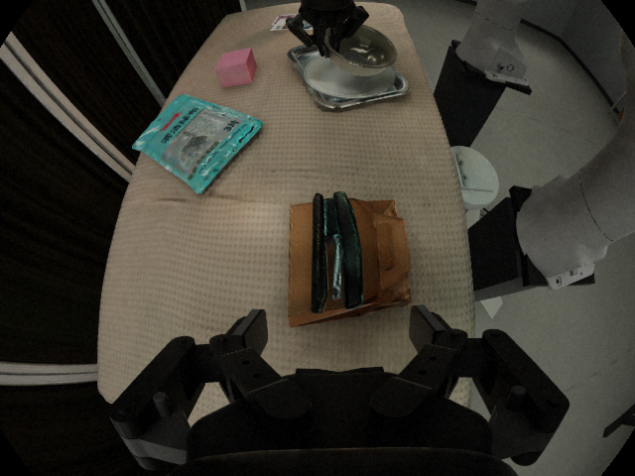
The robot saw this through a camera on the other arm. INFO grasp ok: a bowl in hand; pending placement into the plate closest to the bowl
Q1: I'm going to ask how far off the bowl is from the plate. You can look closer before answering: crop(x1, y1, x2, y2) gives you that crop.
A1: crop(250, 0, 440, 190)
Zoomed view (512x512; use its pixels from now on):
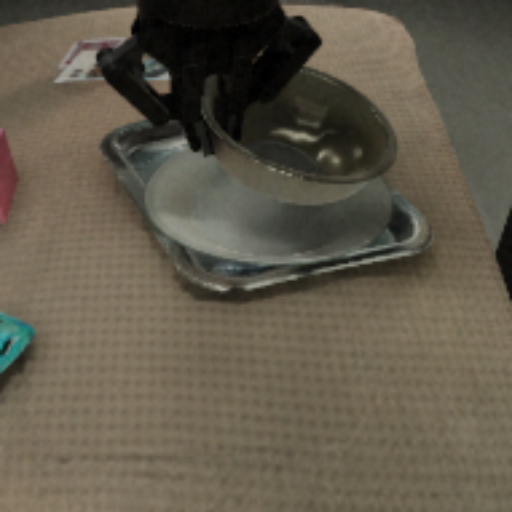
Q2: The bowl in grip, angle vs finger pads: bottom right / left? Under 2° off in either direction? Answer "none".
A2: Left
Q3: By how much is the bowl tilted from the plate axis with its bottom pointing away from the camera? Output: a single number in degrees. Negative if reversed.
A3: +9
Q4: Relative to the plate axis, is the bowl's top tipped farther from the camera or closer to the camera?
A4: Closer
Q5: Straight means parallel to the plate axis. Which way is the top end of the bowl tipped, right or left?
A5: It's tipped right.
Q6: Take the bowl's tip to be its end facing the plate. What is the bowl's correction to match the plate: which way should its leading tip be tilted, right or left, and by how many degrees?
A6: Right, 13 degrees
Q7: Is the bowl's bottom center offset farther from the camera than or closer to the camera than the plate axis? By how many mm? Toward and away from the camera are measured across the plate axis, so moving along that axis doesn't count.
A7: Can't tell exactly from this view: probably between 17.0 mm closer and 0.0 mm. A closer look or another angle would help.
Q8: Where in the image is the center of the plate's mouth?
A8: (269, 190)
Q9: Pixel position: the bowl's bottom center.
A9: (280, 167)
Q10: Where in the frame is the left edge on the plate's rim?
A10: (152, 188)
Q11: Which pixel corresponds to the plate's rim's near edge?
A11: (266, 259)
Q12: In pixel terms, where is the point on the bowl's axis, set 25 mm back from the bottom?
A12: (290, 143)
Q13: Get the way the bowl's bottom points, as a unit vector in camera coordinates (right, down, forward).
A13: [-0.15, 0.14, 0.98]
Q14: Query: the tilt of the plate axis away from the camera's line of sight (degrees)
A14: 56
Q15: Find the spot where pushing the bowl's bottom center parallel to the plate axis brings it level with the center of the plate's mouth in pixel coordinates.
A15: (279, 194)
